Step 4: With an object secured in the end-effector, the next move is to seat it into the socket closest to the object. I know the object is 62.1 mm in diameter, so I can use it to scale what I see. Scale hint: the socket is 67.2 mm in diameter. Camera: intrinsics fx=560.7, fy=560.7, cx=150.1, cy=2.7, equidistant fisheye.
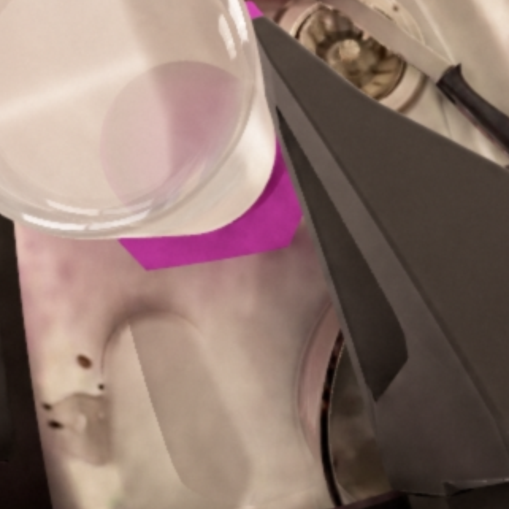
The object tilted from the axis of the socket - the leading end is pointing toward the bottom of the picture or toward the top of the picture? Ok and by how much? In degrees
down, 17°
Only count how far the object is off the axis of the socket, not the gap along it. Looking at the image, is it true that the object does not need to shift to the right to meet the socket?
No
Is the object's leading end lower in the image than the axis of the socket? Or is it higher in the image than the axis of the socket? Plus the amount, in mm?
higher, 2.2 mm
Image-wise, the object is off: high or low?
High
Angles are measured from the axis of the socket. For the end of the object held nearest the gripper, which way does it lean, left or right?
left
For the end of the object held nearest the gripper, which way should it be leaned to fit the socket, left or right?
right
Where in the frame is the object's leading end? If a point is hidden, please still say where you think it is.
(184, 144)
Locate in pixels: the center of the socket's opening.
(198, 144)
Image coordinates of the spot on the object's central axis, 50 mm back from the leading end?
(167, 133)
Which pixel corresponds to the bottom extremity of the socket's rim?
(196, 230)
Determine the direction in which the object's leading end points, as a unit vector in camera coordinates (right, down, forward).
[0.14, 0.31, 0.94]
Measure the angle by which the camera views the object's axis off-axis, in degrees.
6°
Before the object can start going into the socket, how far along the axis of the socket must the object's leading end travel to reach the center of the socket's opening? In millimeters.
Hard to tell when looking along the axis: about 3 to 25 mm. A side view would settle it.
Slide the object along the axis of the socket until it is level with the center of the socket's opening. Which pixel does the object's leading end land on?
(184, 138)
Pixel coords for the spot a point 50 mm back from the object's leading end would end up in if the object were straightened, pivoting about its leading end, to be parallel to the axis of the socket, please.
(186, 191)
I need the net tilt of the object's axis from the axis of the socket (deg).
18°
